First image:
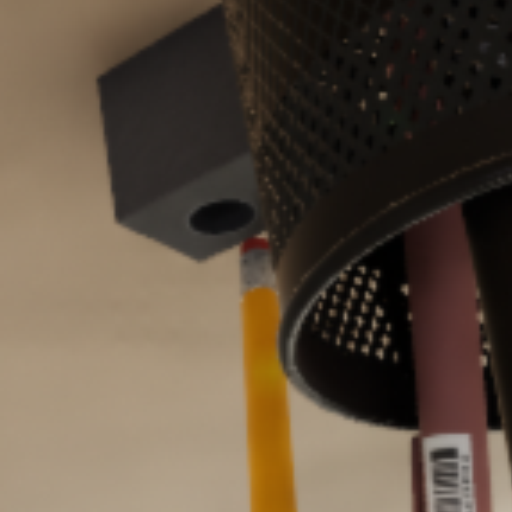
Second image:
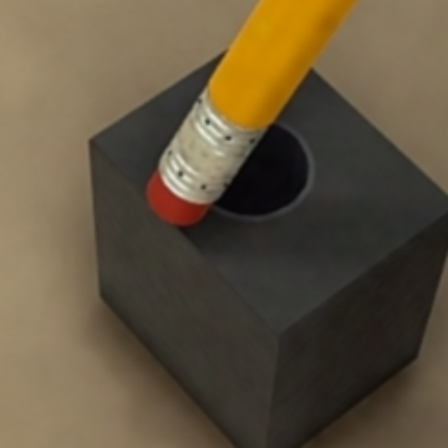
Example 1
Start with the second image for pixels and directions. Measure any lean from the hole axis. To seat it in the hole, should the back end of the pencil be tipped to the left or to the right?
left
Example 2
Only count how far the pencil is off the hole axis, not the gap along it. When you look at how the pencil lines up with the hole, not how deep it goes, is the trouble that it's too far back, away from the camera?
No
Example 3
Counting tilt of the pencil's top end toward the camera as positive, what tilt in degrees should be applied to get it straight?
9°
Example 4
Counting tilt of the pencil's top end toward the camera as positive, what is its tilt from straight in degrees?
-9°
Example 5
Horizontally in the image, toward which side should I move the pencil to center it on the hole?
The right.
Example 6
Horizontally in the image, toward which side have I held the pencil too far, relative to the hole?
The left.
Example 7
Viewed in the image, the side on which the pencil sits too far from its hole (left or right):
Left
